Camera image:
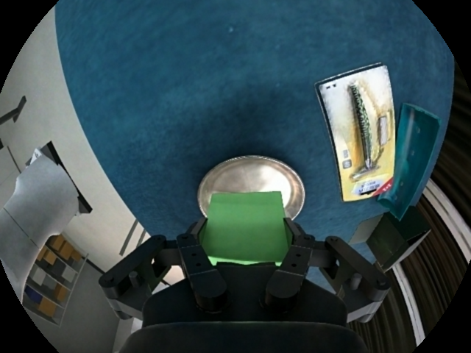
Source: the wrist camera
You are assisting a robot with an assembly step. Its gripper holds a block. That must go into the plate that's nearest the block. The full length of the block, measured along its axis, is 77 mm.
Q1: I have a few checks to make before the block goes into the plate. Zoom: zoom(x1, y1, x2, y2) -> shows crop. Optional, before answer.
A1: zoom(150, 103, 400, 353)
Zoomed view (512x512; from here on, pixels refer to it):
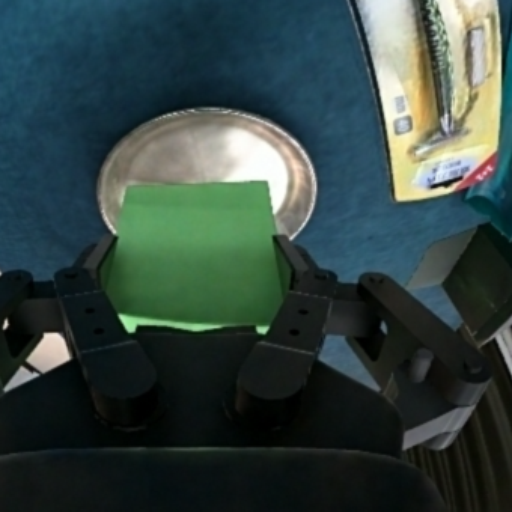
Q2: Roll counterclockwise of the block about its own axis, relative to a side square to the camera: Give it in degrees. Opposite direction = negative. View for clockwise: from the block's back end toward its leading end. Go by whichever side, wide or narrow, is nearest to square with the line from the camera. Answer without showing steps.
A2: -1
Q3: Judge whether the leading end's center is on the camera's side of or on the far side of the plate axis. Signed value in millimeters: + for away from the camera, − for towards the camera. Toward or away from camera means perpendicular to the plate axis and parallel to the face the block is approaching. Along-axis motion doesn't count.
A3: -12.6
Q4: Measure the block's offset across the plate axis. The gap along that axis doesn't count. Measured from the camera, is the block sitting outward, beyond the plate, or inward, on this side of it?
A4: Inward
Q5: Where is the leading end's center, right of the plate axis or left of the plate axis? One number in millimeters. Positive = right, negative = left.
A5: -6.3
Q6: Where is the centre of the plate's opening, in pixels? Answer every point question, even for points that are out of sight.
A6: [207, 206]
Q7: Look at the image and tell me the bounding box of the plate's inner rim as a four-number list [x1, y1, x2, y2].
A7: [101, 115, 310, 267]
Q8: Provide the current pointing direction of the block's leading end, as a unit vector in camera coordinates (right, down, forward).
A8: [0.02, -0.54, 0.84]
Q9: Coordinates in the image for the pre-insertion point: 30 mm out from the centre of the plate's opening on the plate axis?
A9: [209, 244]
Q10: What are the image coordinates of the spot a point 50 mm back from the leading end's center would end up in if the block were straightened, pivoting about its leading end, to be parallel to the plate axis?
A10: [198, 306]
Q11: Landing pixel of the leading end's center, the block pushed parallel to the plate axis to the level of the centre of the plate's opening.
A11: [196, 192]
